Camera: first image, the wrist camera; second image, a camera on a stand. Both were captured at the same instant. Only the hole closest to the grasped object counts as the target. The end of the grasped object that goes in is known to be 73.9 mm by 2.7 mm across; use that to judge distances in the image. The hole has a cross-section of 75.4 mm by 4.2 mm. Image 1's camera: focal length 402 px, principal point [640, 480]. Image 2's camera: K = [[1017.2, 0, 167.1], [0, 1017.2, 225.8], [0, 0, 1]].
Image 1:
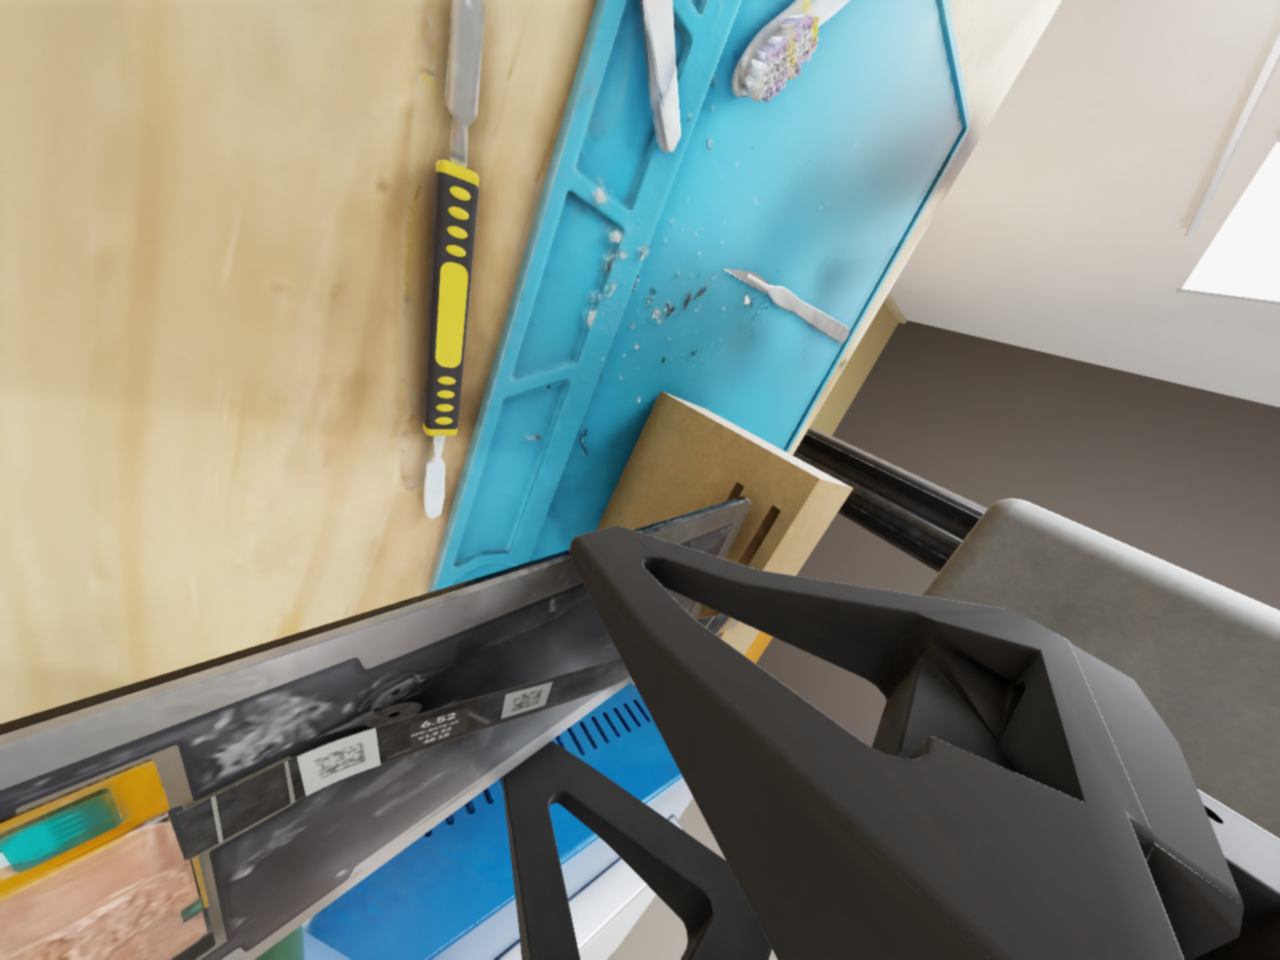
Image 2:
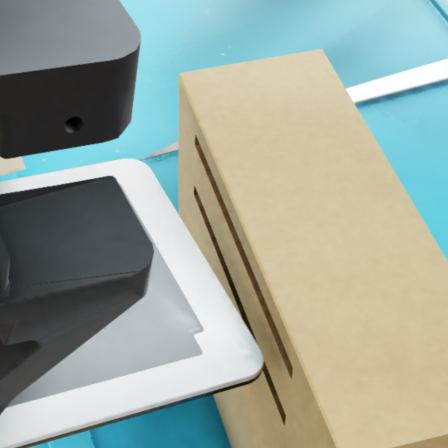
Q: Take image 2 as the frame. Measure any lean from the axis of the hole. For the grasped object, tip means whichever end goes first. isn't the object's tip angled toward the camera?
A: no
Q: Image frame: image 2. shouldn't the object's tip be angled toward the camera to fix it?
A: yes
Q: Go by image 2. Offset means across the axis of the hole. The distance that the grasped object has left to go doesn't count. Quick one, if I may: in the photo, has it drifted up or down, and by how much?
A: Down, 1 mm
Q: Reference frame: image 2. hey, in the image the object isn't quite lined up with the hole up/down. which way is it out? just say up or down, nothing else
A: down
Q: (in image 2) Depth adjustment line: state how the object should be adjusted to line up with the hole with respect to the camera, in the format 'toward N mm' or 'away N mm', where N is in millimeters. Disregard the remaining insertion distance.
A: toward 5 mm
